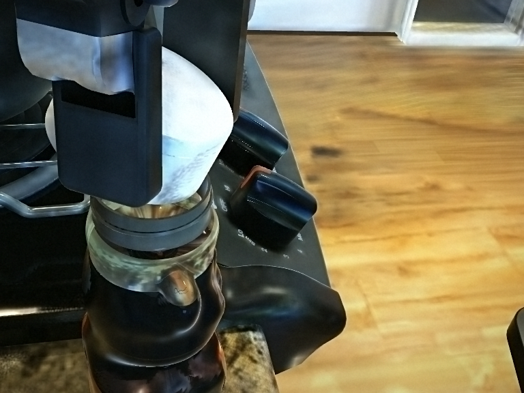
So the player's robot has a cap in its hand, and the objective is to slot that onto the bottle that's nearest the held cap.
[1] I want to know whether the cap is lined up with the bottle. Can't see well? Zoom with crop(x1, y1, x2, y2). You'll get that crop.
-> crop(0, 40, 310, 350)
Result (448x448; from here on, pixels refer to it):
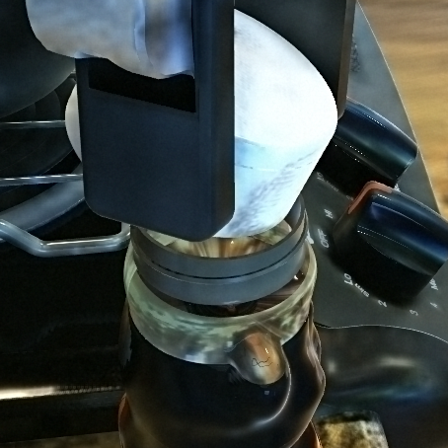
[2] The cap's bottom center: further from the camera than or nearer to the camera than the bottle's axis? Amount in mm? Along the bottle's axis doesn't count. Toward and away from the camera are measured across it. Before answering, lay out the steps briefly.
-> Bottom at (185, 150), bottle at (220, 204)
Gap along the axis ≈ 19.2 mm
Pushed straight on, it lands at (189, 237)
Its miss has a component of 31.3 px nearer to the camera
Scale that way ≈ 3.26 px/mm
Offset = 31.3 / 3.26 = 9.6 mm
Answer: Nearer, 9.6 mm
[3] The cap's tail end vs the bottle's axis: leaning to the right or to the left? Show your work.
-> Bottom at (185, 150)
10 mm back along its center line: (208, 106)
If it were straight, that would be at (183, 100)
The difference has a component of 24.8 px to the right
At about 6.19 px/mm, that's 24.8 / 6.19 = 4.0 mm
Its tail end leans asin(4.0 / 10) = 24° that way, so its bottom points to the left
Answer: Right
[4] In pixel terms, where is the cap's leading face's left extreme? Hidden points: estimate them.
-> (64, 111)
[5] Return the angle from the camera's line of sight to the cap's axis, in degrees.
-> 55°
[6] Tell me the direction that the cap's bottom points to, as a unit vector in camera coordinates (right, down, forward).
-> [-0.50, 0.68, 0.54]
